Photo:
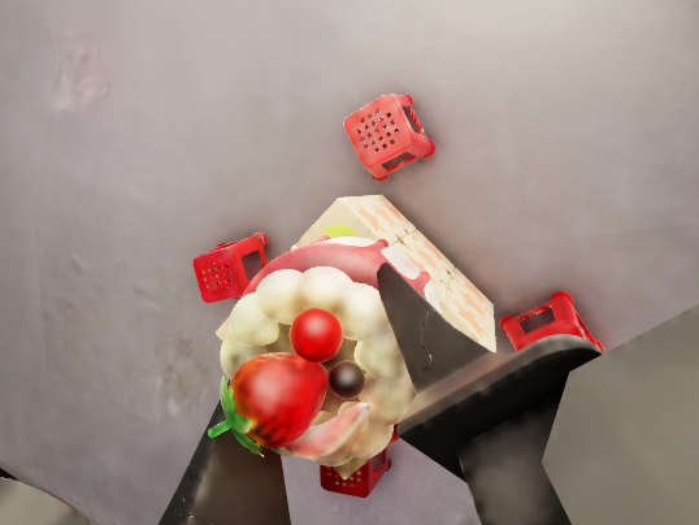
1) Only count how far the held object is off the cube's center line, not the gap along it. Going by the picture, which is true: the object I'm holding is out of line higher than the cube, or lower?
higher
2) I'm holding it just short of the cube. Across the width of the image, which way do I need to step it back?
To the left.
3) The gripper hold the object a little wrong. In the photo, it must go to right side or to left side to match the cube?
Left side
